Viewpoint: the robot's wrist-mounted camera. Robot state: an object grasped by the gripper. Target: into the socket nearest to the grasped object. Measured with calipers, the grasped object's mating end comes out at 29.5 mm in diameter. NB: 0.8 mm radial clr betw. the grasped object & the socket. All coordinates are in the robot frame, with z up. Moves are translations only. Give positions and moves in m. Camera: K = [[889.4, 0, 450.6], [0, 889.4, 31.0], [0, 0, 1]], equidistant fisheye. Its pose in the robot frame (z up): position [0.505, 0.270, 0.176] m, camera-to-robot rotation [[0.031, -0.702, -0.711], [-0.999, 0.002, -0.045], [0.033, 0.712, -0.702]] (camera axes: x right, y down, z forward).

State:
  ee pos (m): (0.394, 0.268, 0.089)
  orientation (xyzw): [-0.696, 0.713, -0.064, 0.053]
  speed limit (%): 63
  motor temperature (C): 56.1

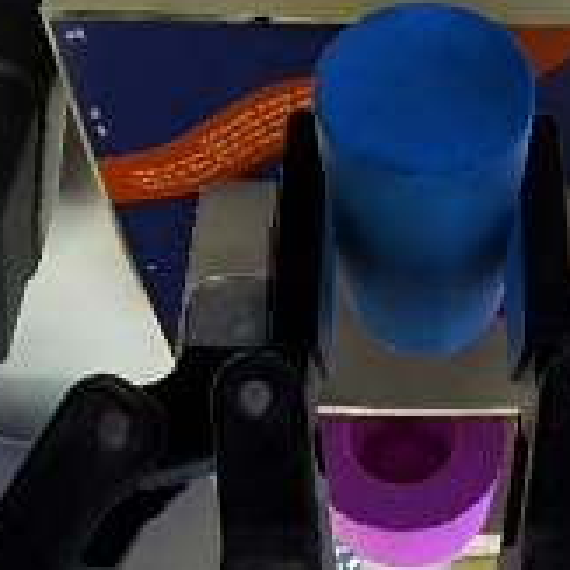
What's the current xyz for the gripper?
(0.394, 0.268, 0.089)
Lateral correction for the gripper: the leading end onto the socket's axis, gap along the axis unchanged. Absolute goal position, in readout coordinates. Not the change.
(0.394, 0.274, 0.084)
